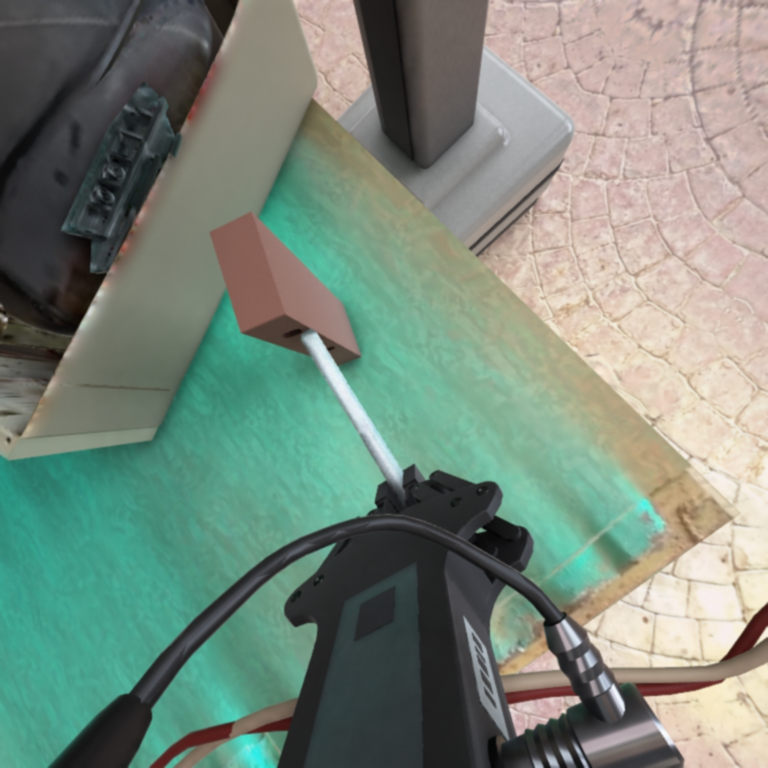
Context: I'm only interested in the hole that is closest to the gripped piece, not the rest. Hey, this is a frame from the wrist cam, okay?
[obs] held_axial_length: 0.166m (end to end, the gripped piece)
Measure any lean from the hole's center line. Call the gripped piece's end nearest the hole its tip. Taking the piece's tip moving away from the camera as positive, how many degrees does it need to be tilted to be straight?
-2.4°

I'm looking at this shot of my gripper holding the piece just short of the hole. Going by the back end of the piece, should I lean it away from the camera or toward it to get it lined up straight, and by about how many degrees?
Away from the camera, 2.4°

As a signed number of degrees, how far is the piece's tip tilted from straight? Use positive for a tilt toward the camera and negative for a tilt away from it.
-2.4°

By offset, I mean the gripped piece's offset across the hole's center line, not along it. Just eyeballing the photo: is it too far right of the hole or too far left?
It's too far right.

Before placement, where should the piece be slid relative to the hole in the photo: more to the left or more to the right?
It should be slid more to the left.

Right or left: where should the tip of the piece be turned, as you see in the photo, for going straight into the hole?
right
